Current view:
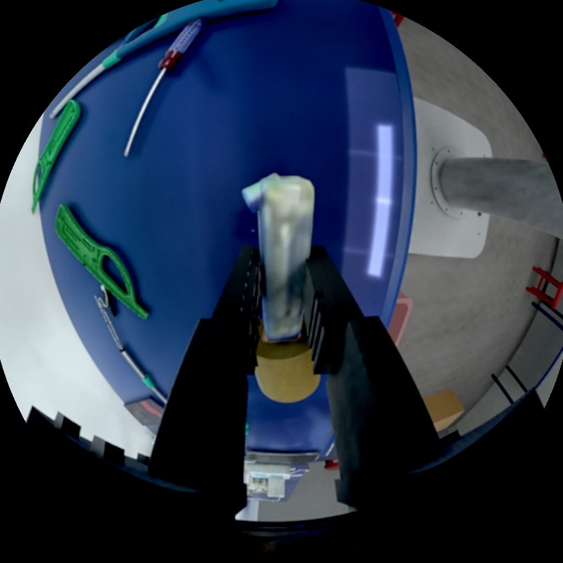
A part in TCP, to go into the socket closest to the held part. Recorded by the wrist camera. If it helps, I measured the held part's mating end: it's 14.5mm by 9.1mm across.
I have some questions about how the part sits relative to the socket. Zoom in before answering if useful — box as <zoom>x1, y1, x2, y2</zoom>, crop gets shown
<zoom>230, 210, 410, 390</zoom>
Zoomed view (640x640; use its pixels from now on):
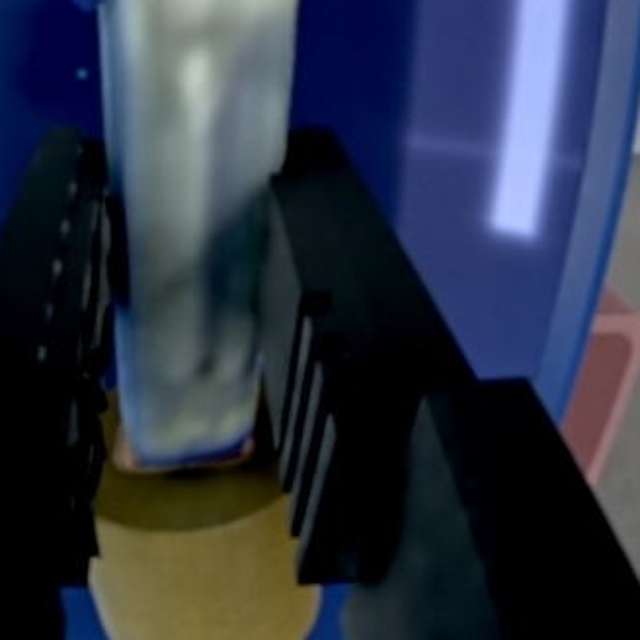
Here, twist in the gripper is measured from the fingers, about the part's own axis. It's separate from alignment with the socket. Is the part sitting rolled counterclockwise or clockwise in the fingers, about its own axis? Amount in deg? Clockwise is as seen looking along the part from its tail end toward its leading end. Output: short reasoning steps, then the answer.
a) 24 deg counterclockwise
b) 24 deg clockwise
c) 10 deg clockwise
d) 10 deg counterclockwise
Across its leading end, its midline runs from (133,450) to (238,433)
Square in the fingers, that would run from (132,442) to (239,440)
So it's rolled about 10° counterclockwise
=> d
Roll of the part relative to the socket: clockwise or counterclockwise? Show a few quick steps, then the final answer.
Across its leading end, its midline runs from (133,450) to (238,433)
Matched to the socket, that would run from (132,441) to (239,441)
So it's rolled about 12° counterclockwise
=> Counterclockwise
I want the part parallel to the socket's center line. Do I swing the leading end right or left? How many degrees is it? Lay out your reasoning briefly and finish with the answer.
Leading end at (186,441)
50 mm back along its center line: (191,27)
If it were straight, that would be at (122,8)
The difference has a component of 60.2 px right
At about 11.7 px/mm, that's 60.2 / 11.7 = 5.1 mm
Its tail end leans asin(5.1 / 50) = 6° that way, so its leading end points left
=> Right, 6 deg
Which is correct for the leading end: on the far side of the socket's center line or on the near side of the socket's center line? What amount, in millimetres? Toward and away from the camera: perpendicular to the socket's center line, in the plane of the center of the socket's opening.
Near side, 2.5 mm
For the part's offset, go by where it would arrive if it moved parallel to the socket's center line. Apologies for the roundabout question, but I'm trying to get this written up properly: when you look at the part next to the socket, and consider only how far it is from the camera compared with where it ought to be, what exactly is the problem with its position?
It's too close to the camera
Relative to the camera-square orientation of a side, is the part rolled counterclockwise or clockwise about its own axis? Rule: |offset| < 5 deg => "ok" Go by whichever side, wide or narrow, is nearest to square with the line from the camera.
Counterclockwise
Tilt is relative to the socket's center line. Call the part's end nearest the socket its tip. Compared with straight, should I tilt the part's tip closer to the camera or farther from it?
Closer to the camera.
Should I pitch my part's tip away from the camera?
No.
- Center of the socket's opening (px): (185,438)
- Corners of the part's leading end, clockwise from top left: (127,424), (229,408), (247,459), (138,477)
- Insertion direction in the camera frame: [0.12, 0.90, 0.41]
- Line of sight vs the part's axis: 39 deg
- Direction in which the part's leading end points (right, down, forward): [-0.01, 0.80, 0.59]
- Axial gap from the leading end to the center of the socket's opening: 1.4 mm
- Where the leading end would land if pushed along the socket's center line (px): (187,450)
